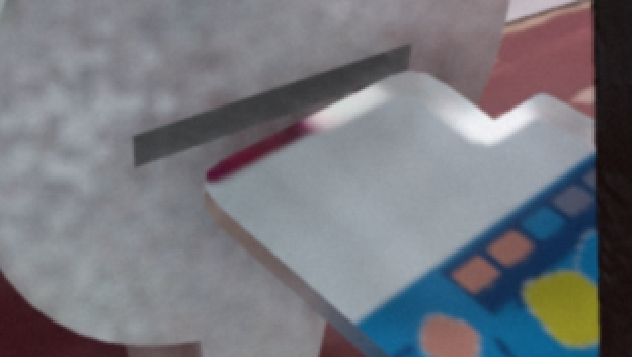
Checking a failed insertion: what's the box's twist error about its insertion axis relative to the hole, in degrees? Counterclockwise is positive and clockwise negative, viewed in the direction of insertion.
-2°
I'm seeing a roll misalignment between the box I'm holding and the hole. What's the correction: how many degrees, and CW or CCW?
2° CCW
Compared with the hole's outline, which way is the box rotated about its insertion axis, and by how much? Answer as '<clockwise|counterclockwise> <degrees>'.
clockwise 2
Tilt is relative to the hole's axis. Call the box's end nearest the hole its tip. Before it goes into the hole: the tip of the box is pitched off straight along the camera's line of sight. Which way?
Toward the lens
